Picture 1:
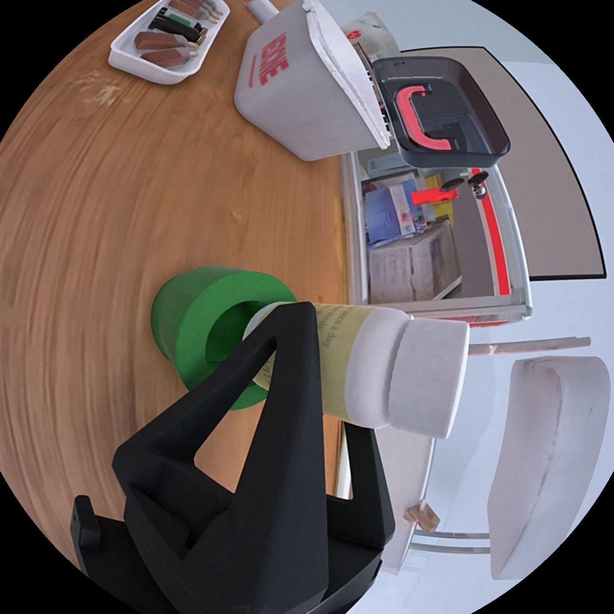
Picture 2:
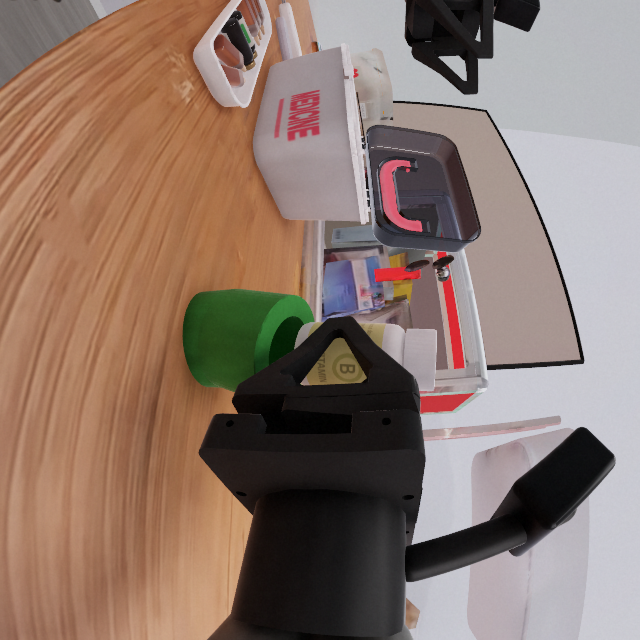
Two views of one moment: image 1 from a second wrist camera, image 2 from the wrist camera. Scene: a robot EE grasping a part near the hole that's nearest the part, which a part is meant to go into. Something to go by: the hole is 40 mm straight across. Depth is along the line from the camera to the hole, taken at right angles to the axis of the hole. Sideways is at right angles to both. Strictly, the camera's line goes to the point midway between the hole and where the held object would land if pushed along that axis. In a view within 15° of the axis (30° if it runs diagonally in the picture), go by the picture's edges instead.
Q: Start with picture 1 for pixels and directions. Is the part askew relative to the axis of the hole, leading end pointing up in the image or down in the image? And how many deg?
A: 9.8° down

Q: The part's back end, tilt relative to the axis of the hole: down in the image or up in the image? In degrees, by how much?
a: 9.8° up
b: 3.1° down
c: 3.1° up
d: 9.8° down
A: a

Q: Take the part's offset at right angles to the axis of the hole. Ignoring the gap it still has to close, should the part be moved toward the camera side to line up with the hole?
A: Yes

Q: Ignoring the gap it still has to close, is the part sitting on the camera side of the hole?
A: No

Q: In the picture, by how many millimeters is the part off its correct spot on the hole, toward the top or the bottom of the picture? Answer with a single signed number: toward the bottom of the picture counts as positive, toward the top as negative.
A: -6.4 mm

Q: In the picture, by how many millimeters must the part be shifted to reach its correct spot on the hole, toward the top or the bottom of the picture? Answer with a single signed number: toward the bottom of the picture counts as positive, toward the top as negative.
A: +6.4 mm
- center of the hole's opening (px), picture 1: (249,346)
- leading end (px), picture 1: (274,344)
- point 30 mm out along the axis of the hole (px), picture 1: (294,375)
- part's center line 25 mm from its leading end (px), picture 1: (319,355)
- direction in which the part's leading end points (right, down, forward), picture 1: [-0.75, -0.05, 0.66]
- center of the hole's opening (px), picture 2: (289,351)
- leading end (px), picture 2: (304,354)
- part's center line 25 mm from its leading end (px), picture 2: (345,356)
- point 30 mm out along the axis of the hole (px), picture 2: (338,361)
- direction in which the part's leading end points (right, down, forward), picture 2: [-0.94, -0.02, 0.33]
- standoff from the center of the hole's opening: 4.1 mm
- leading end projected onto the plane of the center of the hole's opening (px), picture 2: (298,353)
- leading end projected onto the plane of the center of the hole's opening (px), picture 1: (269,342)

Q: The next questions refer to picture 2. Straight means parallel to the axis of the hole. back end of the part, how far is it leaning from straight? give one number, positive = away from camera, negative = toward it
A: +5.8°

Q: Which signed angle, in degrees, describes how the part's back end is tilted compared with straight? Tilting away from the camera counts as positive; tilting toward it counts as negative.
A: +5.8°
